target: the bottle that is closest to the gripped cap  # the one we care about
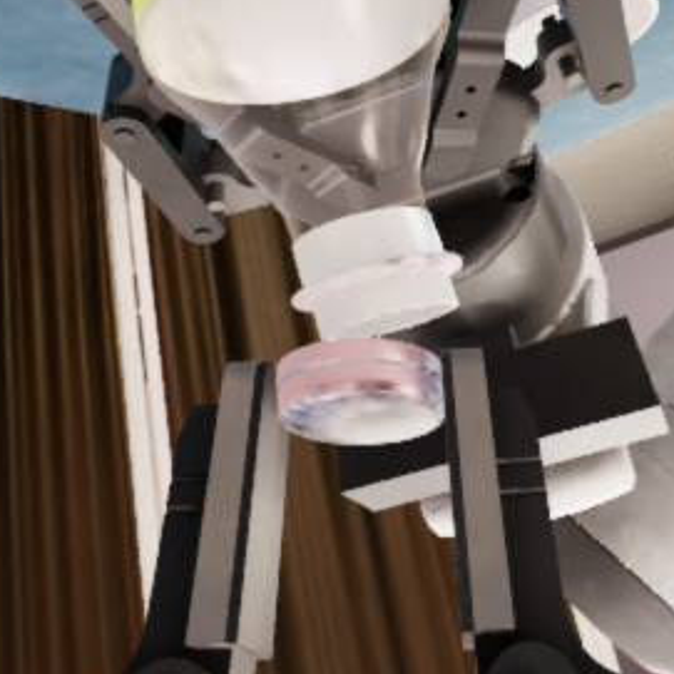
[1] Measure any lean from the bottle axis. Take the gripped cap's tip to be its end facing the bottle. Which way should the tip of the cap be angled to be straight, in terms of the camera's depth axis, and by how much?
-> Toward the camera, 16°

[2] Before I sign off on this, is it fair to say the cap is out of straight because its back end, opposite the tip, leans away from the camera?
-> No

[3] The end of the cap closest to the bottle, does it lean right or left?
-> It leans right.

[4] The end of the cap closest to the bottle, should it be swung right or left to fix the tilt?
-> It should be swung left.

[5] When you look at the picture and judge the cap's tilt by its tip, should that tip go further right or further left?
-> The tip should go further left.

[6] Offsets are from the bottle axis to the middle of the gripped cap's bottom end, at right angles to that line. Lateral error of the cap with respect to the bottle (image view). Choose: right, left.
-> Left

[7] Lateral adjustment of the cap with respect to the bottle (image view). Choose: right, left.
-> Right

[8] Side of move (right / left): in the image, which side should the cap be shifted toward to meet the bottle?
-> Right
